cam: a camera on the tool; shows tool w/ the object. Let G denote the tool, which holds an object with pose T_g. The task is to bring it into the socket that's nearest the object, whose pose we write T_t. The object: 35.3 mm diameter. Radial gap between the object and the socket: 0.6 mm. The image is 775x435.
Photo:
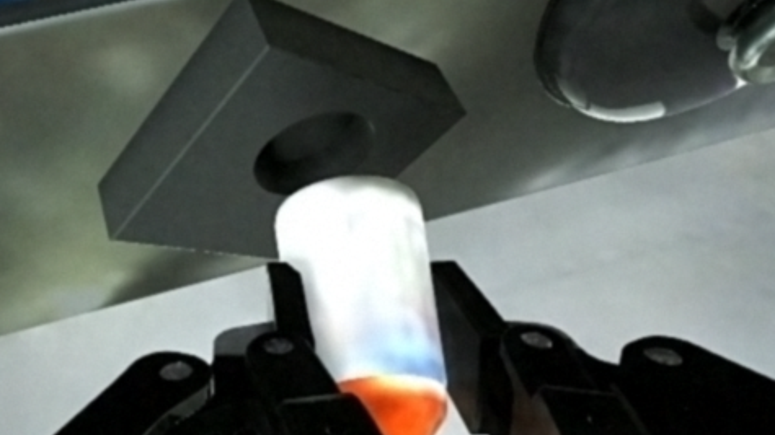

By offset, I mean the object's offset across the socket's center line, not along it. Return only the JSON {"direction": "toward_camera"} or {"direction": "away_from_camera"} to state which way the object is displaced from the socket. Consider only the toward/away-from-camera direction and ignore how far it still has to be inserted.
{"direction": "toward_camera"}
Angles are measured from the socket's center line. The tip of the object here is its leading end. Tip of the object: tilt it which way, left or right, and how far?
13° to the left
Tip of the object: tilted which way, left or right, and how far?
13° to the right
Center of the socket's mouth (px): [314, 156]
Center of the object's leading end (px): [346, 213]
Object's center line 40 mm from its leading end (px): [370, 373]
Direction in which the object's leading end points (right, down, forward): [-0.04, -0.84, 0.55]
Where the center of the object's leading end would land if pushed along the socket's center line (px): [306, 125]
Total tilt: 14 degrees
